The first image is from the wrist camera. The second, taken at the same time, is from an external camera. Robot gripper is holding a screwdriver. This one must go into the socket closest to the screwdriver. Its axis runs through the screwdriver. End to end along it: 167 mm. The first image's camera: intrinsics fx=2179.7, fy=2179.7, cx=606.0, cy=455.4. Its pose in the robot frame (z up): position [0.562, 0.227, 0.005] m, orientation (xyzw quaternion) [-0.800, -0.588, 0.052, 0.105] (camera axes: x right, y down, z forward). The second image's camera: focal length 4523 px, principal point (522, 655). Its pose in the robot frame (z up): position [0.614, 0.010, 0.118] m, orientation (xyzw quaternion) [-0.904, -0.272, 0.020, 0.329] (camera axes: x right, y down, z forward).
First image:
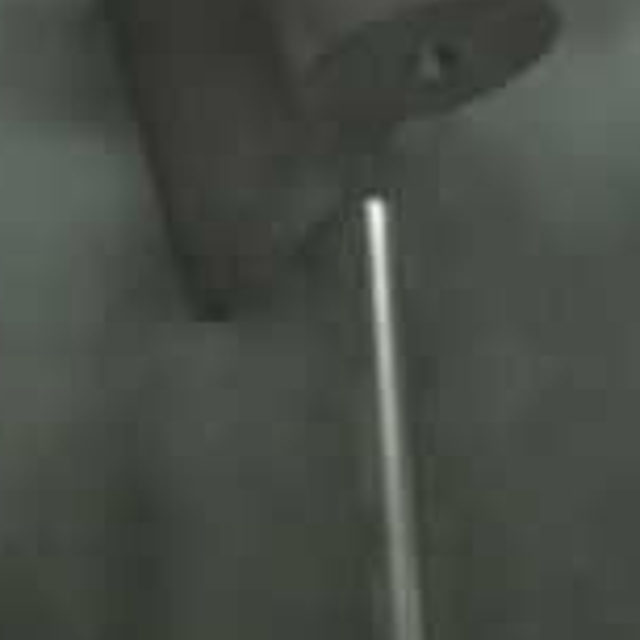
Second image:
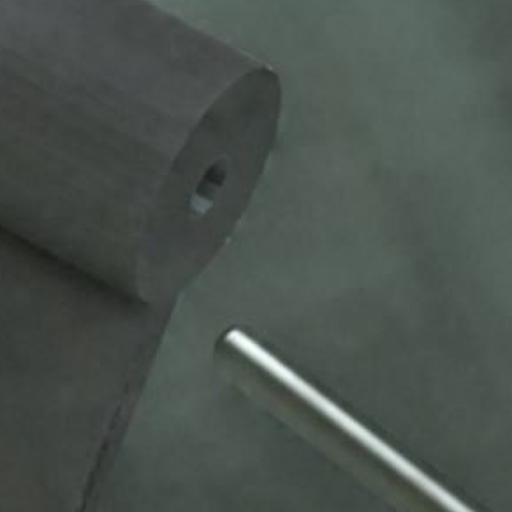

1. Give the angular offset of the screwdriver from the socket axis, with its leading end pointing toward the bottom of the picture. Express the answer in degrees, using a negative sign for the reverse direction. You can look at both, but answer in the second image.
-7
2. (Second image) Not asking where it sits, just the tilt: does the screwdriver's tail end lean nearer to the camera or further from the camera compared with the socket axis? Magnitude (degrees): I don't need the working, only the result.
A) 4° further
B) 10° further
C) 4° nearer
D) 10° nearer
D
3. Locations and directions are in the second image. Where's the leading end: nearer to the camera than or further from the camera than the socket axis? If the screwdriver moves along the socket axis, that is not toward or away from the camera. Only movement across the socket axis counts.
Further
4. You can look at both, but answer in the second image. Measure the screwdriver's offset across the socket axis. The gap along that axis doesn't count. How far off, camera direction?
1.5 mm too far from the camera.
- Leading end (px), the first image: (372, 202)
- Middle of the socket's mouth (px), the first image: (429, 62)
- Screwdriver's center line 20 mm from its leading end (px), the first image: (390, 435)
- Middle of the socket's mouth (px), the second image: (209, 187)
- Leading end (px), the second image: (225, 342)
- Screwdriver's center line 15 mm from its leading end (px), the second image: (355, 441)
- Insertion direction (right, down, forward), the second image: [-0.85, -0.48, 0.21]
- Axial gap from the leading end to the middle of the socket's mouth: 7.1 mm
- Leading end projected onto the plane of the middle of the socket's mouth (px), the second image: (153, 302)
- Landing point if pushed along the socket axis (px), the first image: (348, 124)
